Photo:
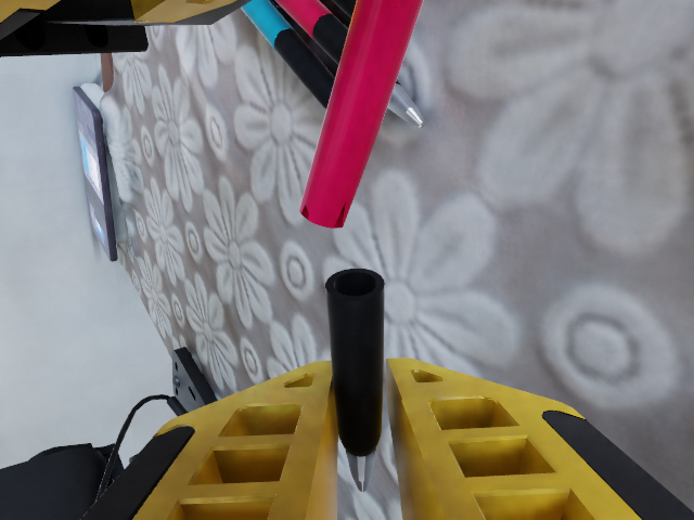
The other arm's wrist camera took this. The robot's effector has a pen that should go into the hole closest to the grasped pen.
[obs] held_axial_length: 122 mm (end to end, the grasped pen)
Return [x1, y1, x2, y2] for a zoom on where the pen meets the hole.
[190, 0, 570, 380]
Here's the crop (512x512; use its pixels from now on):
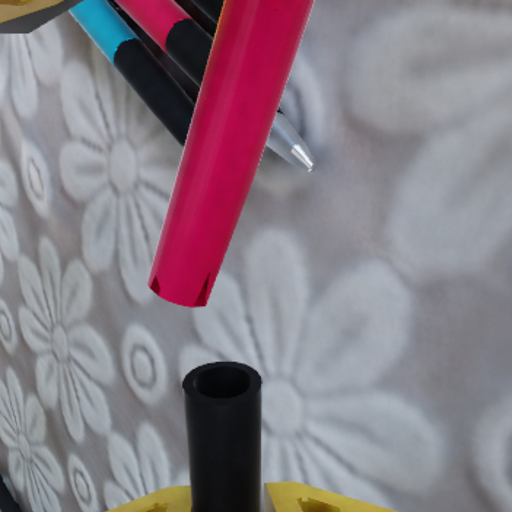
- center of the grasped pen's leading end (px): (180, 290)
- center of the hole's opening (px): (223, 381)
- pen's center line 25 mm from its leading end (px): (255, 52)
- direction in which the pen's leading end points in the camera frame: [-0.30, 0.82, 0.48]
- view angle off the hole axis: 59 degrees
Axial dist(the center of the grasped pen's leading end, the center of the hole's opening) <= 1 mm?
no
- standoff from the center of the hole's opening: 14 mm
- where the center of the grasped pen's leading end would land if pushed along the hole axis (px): (187, 394)
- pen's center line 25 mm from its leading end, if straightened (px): (163, 38)
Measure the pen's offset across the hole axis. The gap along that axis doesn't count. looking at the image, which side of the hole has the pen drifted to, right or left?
left
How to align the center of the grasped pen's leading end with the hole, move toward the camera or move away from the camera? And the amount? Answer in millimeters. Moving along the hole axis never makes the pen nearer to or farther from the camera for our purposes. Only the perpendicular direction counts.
away, 3 mm
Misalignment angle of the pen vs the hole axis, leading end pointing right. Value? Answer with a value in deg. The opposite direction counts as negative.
-19
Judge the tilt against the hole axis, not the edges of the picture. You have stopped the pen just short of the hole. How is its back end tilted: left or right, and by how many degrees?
Right, 19°
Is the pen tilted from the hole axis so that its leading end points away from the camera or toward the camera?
away
